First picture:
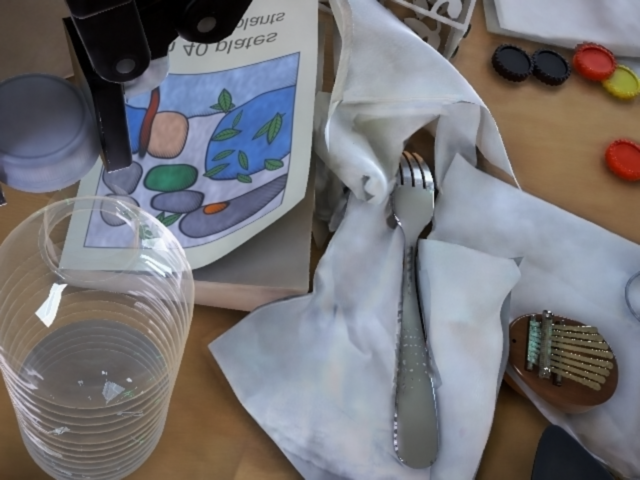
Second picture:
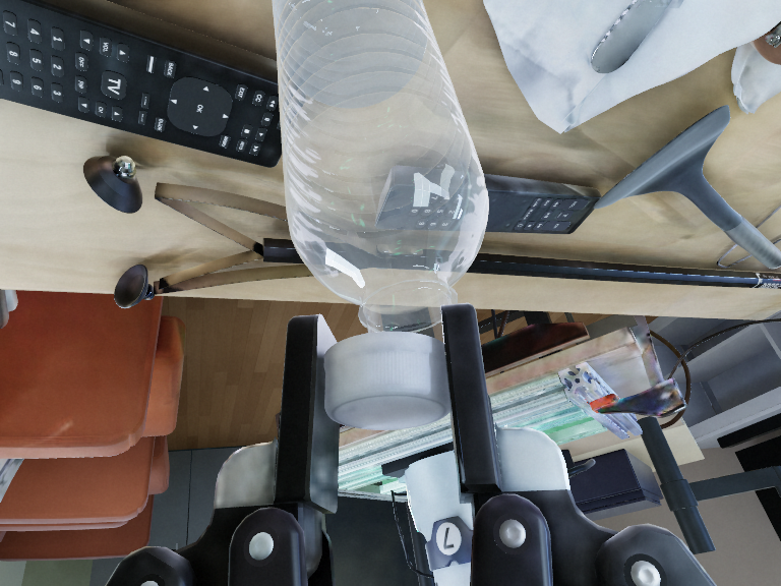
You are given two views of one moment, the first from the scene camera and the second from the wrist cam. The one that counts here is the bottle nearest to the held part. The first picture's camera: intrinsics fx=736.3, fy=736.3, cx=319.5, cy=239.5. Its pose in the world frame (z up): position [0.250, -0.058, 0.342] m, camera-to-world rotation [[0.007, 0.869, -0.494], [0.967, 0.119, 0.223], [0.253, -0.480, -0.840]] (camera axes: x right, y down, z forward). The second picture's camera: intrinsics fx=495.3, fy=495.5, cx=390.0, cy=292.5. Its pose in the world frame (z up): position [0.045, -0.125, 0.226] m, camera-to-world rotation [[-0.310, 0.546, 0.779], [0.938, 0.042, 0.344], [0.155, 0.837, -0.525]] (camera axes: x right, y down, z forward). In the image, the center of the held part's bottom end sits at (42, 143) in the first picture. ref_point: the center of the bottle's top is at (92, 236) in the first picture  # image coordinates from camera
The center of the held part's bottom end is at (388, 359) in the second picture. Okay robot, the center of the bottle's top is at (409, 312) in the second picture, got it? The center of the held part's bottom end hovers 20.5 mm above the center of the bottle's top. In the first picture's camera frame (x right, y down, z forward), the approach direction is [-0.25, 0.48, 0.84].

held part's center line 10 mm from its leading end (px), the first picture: (35, 120)
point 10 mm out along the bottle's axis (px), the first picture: (92, 217)
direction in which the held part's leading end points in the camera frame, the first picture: [-0.15, 0.44, 0.89]
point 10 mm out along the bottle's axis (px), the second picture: (415, 345)
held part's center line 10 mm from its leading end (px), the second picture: (389, 403)
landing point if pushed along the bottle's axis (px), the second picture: (375, 282)
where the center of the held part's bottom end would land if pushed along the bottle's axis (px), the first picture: (47, 188)
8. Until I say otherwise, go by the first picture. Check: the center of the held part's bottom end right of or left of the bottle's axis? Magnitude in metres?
0.0108 m left
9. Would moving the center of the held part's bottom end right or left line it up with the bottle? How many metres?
0.0108 m right
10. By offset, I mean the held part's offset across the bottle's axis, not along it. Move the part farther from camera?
No
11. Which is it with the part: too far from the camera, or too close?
Too far from the camera, 15.9 mm.
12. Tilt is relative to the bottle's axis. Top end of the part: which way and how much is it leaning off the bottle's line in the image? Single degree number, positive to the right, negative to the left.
-7°
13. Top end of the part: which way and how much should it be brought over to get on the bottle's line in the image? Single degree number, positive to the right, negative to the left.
7°
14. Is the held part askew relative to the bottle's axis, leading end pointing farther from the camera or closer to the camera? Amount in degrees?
2° farther
